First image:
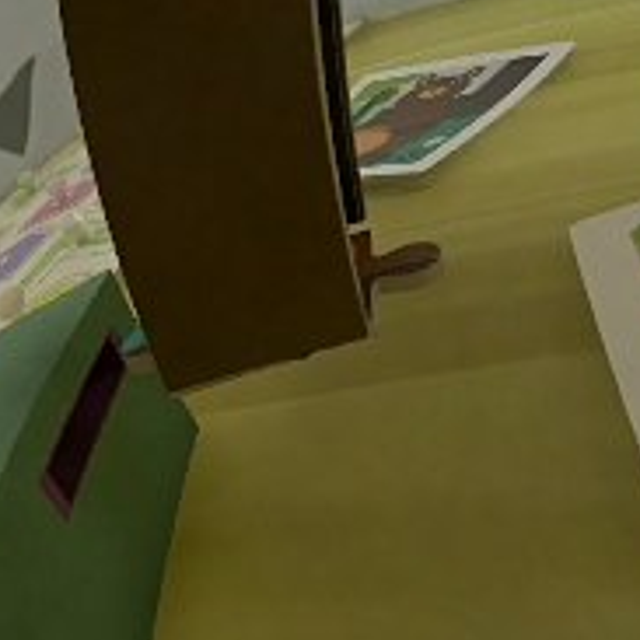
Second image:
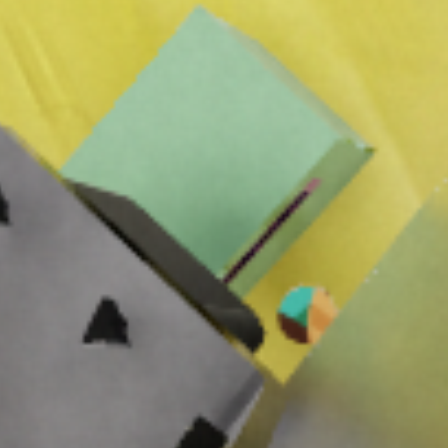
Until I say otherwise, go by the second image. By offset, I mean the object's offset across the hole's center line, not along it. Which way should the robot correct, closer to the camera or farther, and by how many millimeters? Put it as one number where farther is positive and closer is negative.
+5.1 mm
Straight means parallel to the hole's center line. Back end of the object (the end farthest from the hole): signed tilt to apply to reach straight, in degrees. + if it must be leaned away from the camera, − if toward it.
-7°
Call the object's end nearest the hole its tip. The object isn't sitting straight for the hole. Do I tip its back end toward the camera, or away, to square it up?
Toward
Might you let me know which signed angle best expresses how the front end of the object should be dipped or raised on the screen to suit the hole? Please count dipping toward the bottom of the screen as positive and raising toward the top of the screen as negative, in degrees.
-7°
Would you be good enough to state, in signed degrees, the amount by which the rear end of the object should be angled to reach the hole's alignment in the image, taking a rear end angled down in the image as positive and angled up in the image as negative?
+7°
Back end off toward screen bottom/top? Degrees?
Toward screen top, 7°
